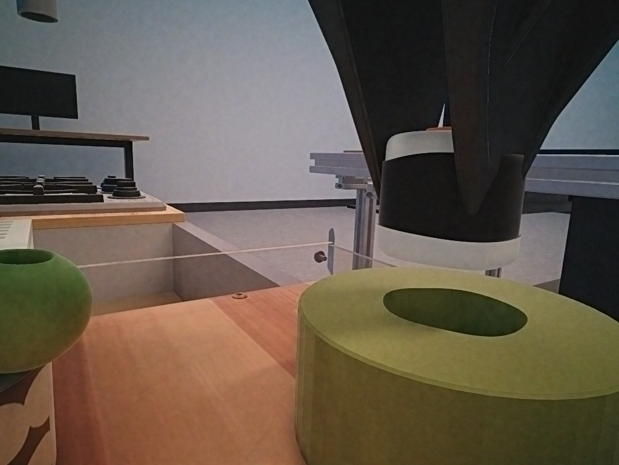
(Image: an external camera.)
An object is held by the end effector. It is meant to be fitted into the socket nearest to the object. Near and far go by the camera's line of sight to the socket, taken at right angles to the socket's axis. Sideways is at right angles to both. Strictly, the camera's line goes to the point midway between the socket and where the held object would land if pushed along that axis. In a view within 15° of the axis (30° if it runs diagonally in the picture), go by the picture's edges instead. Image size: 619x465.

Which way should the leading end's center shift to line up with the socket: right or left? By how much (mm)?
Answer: 3.6 mm right
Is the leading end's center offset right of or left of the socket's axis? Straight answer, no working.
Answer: Left
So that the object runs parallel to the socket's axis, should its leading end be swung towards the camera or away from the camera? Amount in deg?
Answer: 0°
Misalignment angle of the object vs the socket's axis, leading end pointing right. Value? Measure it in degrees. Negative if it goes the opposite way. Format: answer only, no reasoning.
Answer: 0
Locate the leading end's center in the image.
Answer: x=442, y=254
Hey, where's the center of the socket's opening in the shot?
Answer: x=451, y=306
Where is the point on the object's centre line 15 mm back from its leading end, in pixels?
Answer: x=448, y=197
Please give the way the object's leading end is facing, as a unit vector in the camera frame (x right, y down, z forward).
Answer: [-0.04, 0.98, 0.18]
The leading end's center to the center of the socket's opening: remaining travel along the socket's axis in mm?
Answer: 14.2 mm
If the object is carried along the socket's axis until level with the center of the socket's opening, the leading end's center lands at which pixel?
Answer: x=437, y=306
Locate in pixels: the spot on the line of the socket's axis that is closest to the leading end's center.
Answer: x=457, y=255
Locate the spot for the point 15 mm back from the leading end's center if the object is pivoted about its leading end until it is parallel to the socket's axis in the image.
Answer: x=448, y=197
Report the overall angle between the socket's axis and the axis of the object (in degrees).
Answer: 0
